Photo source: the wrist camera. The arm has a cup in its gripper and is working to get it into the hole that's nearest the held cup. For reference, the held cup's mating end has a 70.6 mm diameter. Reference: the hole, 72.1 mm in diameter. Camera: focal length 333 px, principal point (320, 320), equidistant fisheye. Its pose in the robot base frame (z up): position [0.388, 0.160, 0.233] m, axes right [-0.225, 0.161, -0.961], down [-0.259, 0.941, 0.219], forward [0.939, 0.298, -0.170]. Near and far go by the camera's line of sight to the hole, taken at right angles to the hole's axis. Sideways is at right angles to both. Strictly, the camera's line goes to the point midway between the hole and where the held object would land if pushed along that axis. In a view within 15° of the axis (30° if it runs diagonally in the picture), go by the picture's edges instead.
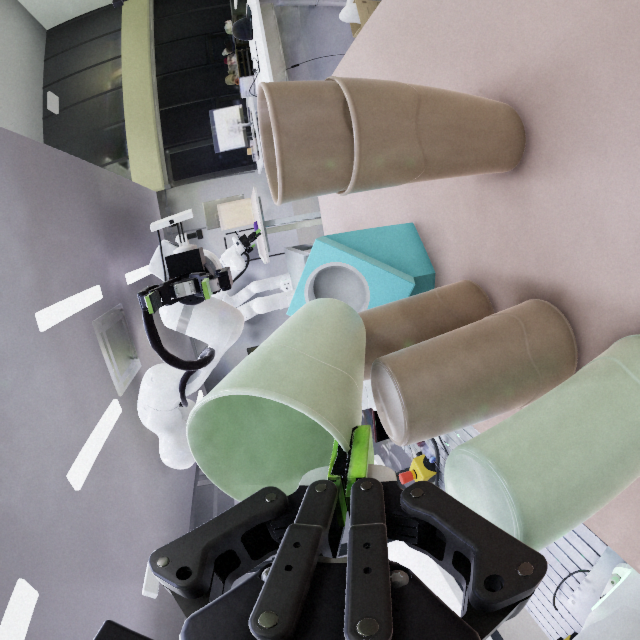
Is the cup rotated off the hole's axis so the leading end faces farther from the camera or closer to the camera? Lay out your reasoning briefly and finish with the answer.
If it were straight, the cup would be seen about 24° from end-on
It's seen about 27° from end-on
Its back end leans 27 - 24 = 3° farther from the camera, so its leading end points closer to the camera
So: Closer
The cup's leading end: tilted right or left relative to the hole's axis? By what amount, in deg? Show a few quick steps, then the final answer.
Leading end at (328, 332)
50 mm back along its center line: (315, 359)
If it were straight, that would be at (315, 357)
The difference has a component of 1.5 px right
At about 1.33 px/mm, that's 1.5 / 1.33 = 1.1 mm
Its back end leans asin(1.1 / 50) = 1° that way, so its leading end points left
So: 1° left
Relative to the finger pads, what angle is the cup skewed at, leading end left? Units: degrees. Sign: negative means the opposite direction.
-4
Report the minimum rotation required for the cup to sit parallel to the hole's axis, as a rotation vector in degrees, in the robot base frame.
[1, 0, 2]
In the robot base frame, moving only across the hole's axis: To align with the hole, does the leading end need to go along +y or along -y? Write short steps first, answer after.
Move right ≈ -12.4 mm, along [-0.34, 0.61, -0.72]
Move farther from the camera ≈ 3.2 mm, along [0.26, 0.79, 0.55]
y: -12.4 × 0.61 + 3.2 × 0.79 = -5.0 mm
So: -y
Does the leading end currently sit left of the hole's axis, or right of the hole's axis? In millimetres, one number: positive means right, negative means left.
12.4
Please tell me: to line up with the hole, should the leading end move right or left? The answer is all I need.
Left
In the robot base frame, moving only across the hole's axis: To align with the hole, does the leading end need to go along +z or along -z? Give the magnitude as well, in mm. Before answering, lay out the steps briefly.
Move right ≈ -12.4 mm, along [-0.34, 0.61, -0.72]
Move farther from the camera ≈ 3.2 mm, along [0.26, 0.79, 0.55]
z: -12.4 × -0.72 + 3.2 × 0.55 = 10.7 mm
So: 10.7 mm +z
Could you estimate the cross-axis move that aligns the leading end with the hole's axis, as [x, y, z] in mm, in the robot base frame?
[5.1, -5.0, 10.6]
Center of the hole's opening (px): (336, 294)
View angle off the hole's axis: 18°
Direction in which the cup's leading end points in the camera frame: [0.21, -0.37, 0.90]
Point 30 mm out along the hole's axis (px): (332, 301)
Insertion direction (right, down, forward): [0.21, -0.33, 0.92]
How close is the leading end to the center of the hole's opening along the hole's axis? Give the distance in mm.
Unclear at this size: probably 82 to 123 mm. A closer look would settle it.
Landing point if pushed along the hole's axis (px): (346, 297)
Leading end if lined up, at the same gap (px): (314, 328)
